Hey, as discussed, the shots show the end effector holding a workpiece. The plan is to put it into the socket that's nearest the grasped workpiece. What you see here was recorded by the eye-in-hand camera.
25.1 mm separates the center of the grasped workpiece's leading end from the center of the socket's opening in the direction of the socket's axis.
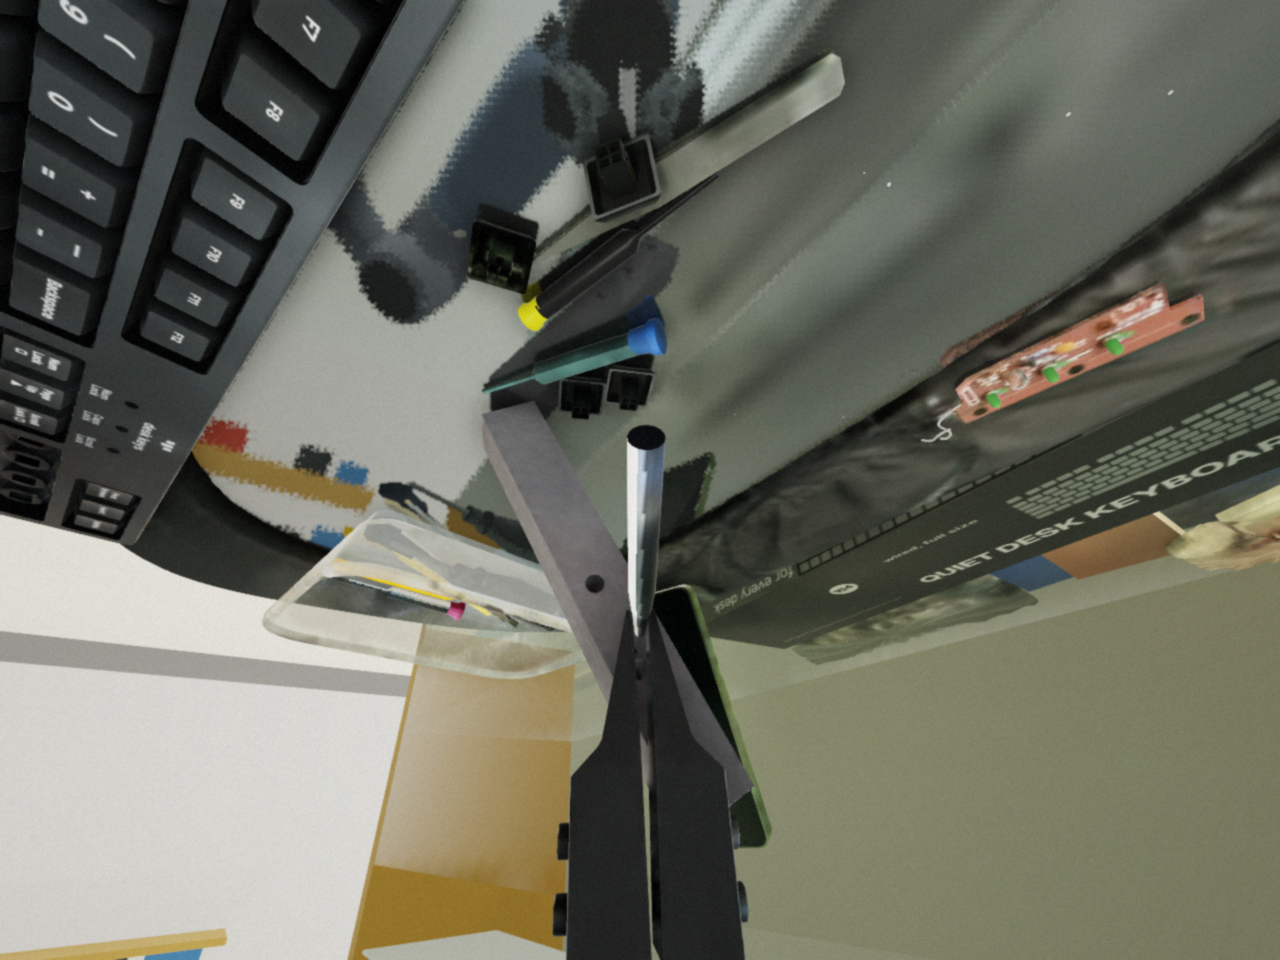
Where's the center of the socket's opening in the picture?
(640,669)
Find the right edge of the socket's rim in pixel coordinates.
(650,669)
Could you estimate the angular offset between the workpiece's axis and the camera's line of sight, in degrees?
27°
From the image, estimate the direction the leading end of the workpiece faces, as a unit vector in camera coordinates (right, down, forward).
[-0.01, 0.70, 0.71]
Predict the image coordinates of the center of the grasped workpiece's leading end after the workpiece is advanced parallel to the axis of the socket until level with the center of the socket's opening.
(622,659)
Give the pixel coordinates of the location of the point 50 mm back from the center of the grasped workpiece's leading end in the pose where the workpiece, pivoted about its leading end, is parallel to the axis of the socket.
(703,535)
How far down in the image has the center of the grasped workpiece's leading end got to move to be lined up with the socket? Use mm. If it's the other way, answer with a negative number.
2
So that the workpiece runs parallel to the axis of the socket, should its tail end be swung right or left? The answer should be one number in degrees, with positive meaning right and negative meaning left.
11
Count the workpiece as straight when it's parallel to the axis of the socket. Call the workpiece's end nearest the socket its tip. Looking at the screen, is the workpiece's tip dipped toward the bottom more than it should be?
Yes
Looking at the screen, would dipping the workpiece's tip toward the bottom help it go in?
No
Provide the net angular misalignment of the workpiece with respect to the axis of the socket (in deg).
14°
